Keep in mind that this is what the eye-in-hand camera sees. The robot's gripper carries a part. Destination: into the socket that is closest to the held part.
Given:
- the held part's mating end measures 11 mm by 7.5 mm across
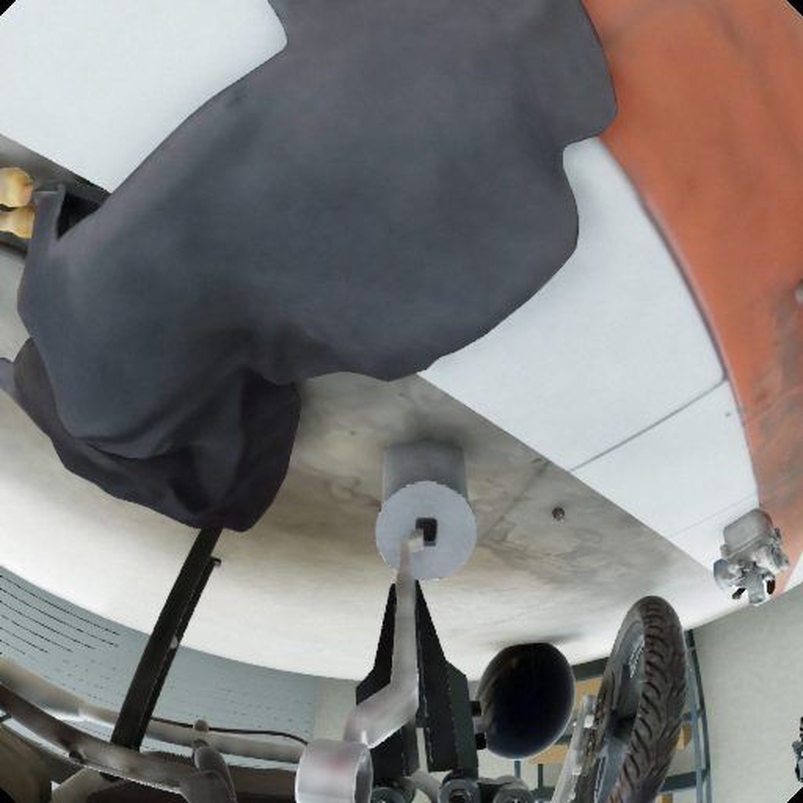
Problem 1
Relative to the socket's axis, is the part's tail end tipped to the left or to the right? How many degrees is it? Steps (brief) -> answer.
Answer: Leading end at (417, 537)
50 mm back along its center line: (419, 564)
If it were straight, that would be at (415, 557)
The difference has a component of 3.7 px to the right
At about 2.62 px/mm, that's 3.7 / 2.62 = 1.4 mm
Its tail end leans asin(1.4 / 50) = 2° that way, so its leading end points to the left
So: 2° right
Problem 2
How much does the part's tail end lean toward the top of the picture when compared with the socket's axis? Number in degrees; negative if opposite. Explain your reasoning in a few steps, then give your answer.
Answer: Leading end at (417, 537)
50 mm back along its center line: (419, 564)
If it were straight, that would be at (415, 557)
The difference has a component of 6.6 px toward the bottom of the picture
At about 2.48 px/mm, that's 6.6 / 2.48 = 2.7 mm
Its tail end leans asin(2.7 / 50) = 3° that way, so its leading end points toward the top of the picture
So: -3
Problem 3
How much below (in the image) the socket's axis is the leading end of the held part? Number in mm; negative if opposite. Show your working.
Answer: Leading end at (417, 537), socket at (426, 532)
Gap along the axis ≈ 1.7 mm
Pushed straight in, it lands at (417, 537)
Its miss has a component of 4.7 px toward the bottom of the picture
Scale that way ≈ 1.89 px/mm
Offset = 4.7 / 1.89 = 2.5 mm
So: +2.5
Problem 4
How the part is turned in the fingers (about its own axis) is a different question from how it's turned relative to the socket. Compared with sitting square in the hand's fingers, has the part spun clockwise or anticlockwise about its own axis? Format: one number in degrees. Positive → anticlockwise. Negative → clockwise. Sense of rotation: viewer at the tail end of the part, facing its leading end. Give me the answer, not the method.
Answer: -5
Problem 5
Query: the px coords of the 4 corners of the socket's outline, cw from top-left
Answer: (415, 517), (437, 518), (437, 546), (414, 546)
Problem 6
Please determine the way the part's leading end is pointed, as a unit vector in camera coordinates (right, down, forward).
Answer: [0.02, 0.14, 0.99]
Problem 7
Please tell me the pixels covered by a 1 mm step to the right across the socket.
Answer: 1.9
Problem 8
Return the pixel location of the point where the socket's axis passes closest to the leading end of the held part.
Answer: (426, 532)
